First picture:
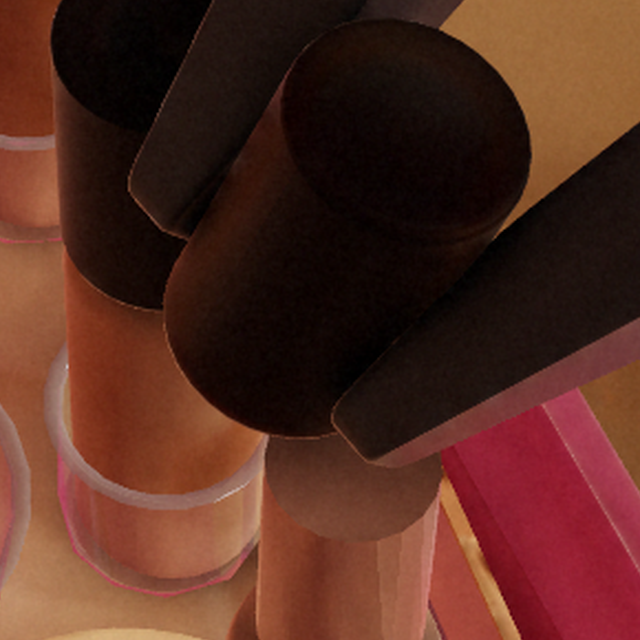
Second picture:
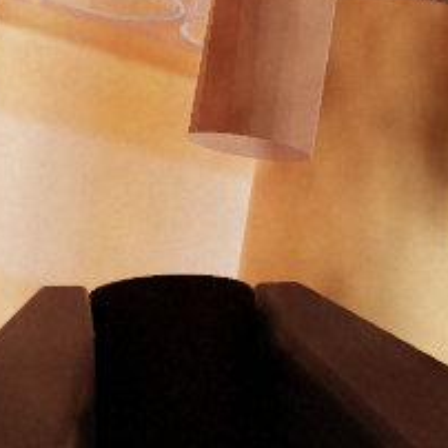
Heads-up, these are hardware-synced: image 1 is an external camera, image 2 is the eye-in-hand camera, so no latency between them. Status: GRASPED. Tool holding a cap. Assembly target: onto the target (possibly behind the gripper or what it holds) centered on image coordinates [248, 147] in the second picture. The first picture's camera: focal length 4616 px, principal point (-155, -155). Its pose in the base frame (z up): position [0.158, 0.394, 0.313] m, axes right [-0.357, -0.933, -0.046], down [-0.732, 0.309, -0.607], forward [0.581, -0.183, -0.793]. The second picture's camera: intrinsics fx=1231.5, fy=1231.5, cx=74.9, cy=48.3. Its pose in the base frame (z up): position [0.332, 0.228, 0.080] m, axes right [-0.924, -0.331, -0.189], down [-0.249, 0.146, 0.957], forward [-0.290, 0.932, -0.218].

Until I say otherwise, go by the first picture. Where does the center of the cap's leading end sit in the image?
(277, 333)

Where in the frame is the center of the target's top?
(353, 463)

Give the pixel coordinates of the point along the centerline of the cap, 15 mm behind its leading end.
(357, 207)

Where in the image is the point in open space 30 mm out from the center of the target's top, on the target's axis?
(375, 198)

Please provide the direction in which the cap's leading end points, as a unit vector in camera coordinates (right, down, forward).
[-0.23, 0.56, 0.79]

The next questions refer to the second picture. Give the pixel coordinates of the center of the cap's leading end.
(170, 291)

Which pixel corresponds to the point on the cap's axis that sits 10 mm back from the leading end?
(176, 410)

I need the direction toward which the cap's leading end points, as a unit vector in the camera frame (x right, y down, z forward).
[-0.02, -0.92, 0.40]

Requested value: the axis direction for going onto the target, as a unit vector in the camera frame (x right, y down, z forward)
[0.19, -0.96, 0.22]

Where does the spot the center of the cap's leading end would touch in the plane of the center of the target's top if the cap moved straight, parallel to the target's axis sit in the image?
(195, 143)

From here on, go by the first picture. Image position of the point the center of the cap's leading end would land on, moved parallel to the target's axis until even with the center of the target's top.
(271, 444)

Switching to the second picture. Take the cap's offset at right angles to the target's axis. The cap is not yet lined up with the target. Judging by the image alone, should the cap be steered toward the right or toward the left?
Toward the right

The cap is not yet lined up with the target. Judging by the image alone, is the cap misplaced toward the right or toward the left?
Toward the left

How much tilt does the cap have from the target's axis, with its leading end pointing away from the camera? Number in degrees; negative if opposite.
+10

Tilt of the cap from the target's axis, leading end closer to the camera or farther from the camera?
Farther

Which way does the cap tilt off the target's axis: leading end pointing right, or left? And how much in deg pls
13° left

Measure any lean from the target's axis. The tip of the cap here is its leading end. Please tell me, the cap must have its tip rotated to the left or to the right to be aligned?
To the right.

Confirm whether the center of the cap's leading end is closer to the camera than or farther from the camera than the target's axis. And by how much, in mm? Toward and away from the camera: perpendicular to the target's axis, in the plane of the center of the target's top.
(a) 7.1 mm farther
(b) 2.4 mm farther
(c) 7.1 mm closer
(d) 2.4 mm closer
b

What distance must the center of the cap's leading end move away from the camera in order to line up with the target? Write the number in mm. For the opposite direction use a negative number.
-2.4

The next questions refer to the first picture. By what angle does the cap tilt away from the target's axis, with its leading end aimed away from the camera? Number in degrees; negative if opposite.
0
